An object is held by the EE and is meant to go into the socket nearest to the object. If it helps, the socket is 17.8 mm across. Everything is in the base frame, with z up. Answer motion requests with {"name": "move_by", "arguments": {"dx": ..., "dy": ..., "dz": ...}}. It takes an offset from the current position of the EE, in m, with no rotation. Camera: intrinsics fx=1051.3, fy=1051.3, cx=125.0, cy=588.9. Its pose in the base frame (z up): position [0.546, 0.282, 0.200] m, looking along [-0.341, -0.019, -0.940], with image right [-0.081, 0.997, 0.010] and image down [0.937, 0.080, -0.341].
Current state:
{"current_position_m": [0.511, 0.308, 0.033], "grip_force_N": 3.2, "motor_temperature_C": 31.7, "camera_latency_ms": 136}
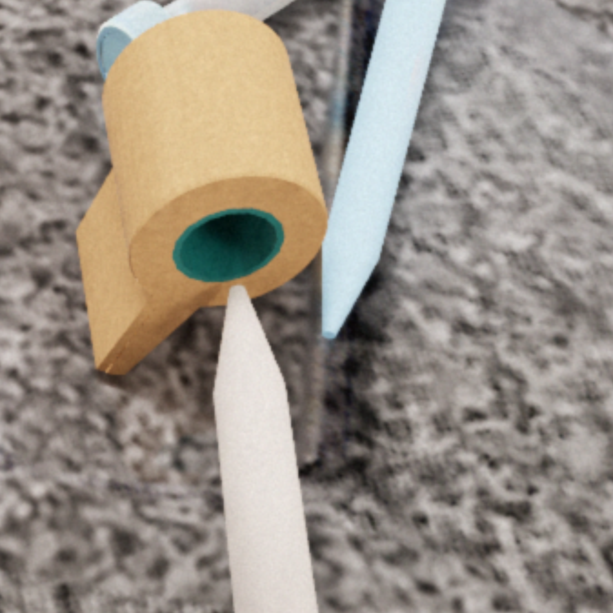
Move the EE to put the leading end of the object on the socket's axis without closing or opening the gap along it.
{"name": "move_by", "arguments": {"dx": 0.000, "dy": -0.002, "dz": 0.008}}
